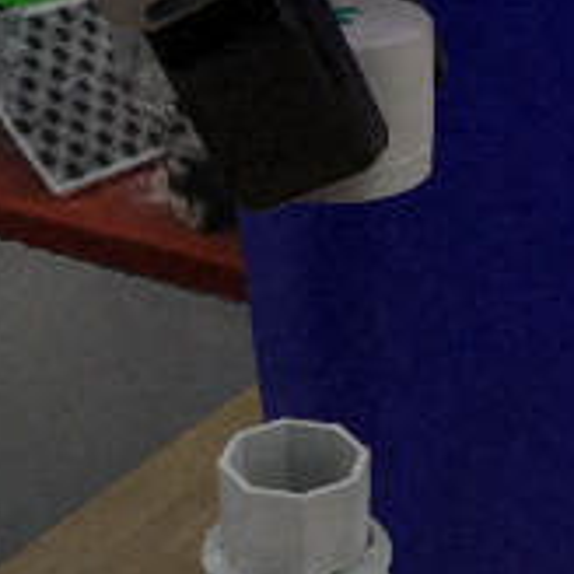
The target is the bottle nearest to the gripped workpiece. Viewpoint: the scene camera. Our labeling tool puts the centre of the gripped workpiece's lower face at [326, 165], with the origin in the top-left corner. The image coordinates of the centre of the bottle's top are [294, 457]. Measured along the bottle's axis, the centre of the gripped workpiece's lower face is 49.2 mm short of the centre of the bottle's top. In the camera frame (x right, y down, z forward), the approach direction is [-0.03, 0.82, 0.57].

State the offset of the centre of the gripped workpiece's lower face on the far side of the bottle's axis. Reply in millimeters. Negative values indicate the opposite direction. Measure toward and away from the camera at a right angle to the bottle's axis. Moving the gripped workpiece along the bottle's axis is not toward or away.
-0.8
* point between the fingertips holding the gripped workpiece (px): [356, 145]
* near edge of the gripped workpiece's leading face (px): [328, 204]
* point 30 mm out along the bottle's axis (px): [289, 287]
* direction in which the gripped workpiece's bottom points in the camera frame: [-0.02, 0.82, 0.57]
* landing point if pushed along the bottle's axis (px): [328, 459]
